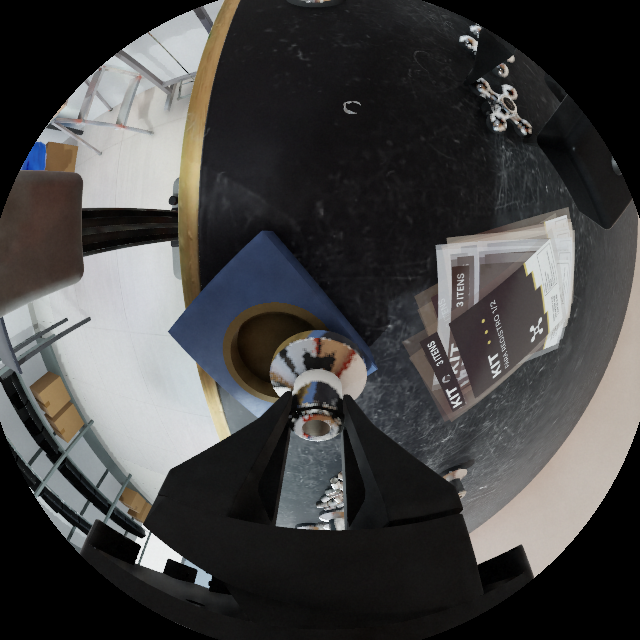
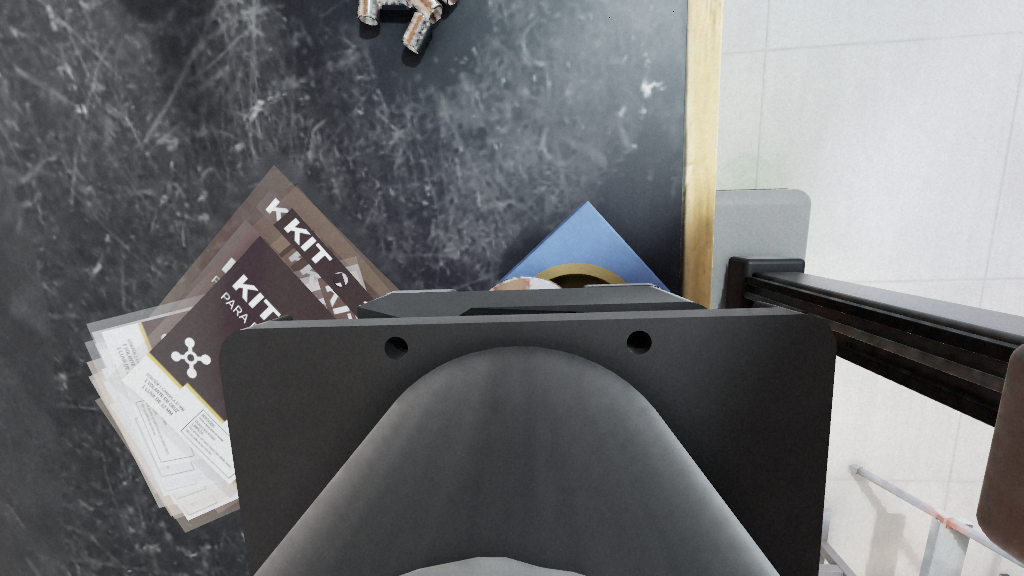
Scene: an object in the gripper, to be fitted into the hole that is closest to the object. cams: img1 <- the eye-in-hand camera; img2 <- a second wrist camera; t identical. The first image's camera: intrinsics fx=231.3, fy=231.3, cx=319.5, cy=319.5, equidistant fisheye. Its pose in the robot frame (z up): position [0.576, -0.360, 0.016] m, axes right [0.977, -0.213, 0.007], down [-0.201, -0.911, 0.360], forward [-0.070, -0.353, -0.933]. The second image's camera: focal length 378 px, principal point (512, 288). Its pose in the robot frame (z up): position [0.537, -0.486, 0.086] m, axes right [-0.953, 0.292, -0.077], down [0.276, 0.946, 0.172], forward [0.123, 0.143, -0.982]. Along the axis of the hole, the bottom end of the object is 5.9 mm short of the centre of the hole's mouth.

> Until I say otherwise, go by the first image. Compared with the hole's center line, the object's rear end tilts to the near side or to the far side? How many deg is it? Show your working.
If it were straight, the object would be seen about 34° from end-on
It's seen about 39° from end-on
Its rear end leans 39 - 34 = 5° to the far side, so its leading end points to the near side
=> 5 degrees to the far side
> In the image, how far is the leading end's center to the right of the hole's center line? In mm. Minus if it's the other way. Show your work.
Leading end at (318, 371), hole at (278, 359)
Gap along the axis ≈ 5.9 mm
Pushed straight in, it lands at (318, 366)
Its miss has a component of 40.7 px right
Scale that way ≈ 1.62 px/mm
Offset = 40.7 / 1.62 = 25.1 mm
=> +25.1
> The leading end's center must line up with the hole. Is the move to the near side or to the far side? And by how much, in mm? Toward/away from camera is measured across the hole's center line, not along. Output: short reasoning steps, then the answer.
The first image: leading end at (318, 371), hole at (278, 359)
The second image: leading end at (526, 330), hole at (575, 333)
Let g be the gap along the axis, d the offset away from the first image's camera, and s the offset to the right in the first image
s ≈ 25.1 mm
In the first image it looks 0.1 mm out along the axis: 0.54 g + 0.83 d - 0.14 s = 0.1
In the second image it looks -7.7 mm out along the axis: 0.3 g - 0.88 d - 0.36 s = -7.7
Solving: g = 5.9 mm, d = 0.5 mm
=> 0.5 mm to the near side
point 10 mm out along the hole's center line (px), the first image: (275, 368)
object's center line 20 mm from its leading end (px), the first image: (317, 394)
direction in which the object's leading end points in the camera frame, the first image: [0.02, -0.44, 0.90]
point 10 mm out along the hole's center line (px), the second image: (576, 339)
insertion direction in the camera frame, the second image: [0.08, -0.17, 0.98]
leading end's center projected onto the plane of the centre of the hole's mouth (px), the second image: (527, 327)
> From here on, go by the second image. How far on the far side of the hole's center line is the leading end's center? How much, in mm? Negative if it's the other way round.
-5.0
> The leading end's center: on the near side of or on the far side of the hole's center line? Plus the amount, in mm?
5.0 mm to the near side
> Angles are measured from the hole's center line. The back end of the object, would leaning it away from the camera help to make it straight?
Yes
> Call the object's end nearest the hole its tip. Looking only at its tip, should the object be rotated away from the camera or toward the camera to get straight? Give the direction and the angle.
Toward the camera, 5°
